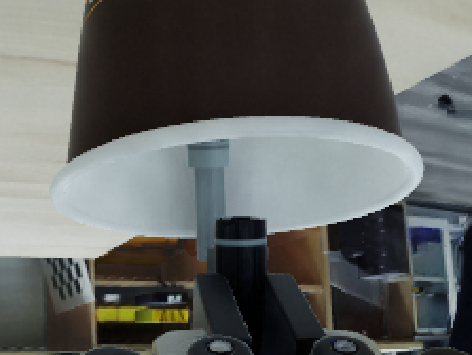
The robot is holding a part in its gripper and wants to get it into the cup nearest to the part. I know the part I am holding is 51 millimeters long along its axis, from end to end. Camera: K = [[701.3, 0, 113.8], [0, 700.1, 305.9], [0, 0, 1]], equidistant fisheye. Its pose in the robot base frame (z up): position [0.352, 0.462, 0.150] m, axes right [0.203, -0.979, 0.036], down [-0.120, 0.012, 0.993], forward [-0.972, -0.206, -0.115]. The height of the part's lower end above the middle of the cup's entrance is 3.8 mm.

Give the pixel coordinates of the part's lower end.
[239, 217]
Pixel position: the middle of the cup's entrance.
[238, 198]
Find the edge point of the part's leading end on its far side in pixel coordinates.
[240, 215]
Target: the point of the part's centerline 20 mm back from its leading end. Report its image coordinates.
[240, 299]
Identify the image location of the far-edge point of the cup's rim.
[240, 234]
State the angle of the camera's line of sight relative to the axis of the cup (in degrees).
75 degrees
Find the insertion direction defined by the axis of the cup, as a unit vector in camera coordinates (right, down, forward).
[-0.04, -0.99, 0.12]
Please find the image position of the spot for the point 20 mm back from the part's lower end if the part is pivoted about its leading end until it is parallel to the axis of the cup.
[245, 300]
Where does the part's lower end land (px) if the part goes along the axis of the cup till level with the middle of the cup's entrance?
[238, 202]
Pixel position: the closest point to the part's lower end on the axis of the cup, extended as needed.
[239, 213]
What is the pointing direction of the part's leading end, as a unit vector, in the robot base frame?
[0.30, 0.06, -0.95]
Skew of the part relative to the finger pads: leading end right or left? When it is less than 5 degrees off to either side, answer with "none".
none
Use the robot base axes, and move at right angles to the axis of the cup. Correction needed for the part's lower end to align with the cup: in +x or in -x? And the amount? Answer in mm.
+x, 4.0 mm
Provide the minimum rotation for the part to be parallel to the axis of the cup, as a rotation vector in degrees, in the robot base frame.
[-4, 18, 0]
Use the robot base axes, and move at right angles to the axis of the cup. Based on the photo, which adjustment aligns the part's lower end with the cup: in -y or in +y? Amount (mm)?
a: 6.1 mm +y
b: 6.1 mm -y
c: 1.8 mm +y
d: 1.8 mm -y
c
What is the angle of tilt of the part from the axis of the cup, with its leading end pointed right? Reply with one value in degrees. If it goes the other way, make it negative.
3
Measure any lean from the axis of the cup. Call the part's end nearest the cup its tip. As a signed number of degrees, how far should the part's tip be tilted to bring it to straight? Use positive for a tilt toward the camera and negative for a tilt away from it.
-18°
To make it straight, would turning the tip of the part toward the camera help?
No
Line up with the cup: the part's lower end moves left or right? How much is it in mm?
left, 0.1 mm
